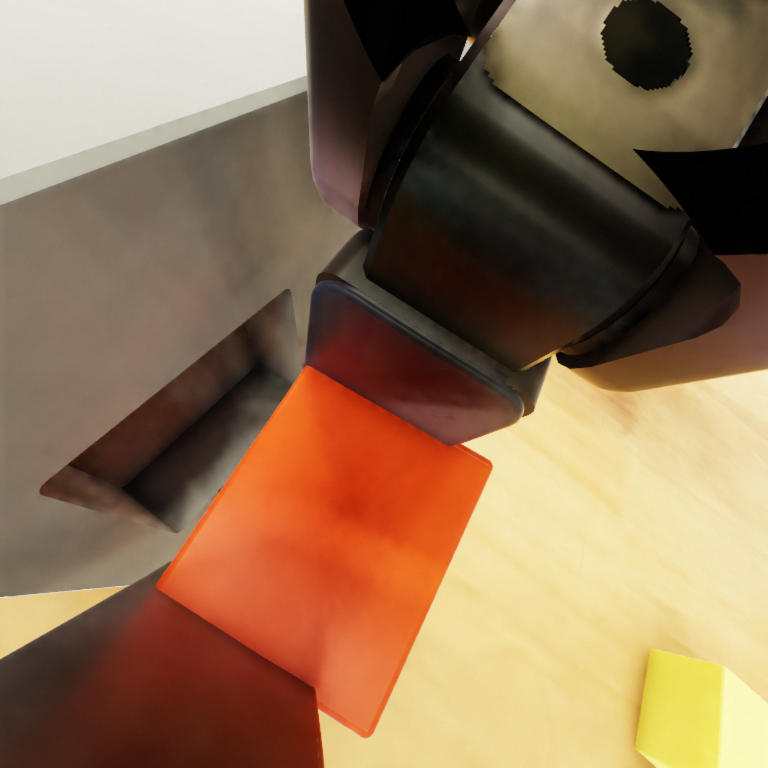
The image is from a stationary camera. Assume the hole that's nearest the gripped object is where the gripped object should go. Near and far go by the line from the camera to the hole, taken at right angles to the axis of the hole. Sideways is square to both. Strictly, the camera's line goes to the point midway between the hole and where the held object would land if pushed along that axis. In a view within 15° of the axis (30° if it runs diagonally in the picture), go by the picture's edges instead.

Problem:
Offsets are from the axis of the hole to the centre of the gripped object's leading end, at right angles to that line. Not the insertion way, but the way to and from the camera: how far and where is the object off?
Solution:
4 mm too far from the camera
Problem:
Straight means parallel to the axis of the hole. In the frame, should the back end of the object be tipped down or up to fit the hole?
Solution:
down
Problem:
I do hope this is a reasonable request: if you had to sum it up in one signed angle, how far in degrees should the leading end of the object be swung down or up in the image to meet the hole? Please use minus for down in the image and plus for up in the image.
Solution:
+4°
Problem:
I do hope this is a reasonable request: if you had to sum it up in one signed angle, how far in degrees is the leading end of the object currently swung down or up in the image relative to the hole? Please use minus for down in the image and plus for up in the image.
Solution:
-4°
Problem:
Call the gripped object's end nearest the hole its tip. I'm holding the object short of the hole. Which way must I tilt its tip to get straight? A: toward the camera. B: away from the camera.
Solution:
B
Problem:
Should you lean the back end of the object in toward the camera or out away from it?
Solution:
toward
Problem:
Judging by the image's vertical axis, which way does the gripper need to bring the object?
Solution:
Up
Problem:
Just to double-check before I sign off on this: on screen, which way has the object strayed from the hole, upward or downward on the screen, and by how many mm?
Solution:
Downward, 1 mm
